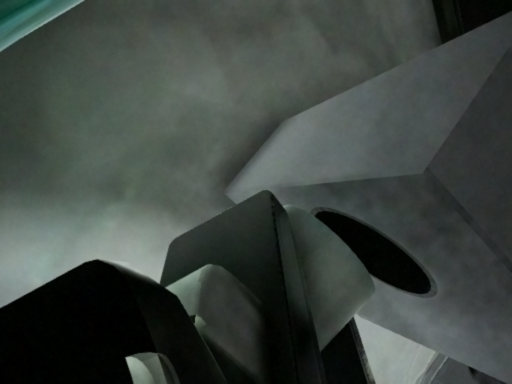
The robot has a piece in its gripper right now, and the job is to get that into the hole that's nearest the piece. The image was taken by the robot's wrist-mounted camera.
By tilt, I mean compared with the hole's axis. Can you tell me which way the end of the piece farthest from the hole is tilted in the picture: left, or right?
Left
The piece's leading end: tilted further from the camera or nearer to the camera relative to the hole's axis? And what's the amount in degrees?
1.1° further
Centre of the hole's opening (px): x=368, y=253
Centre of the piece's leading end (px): x=326, y=249
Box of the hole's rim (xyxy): [314, 211, 430, 293]
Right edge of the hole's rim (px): x=426, y=293
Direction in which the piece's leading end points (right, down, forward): [0.72, -0.65, 0.23]
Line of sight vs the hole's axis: 72.7°
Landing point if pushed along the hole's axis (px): x=339, y=231
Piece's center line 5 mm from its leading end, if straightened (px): x=311, y=270
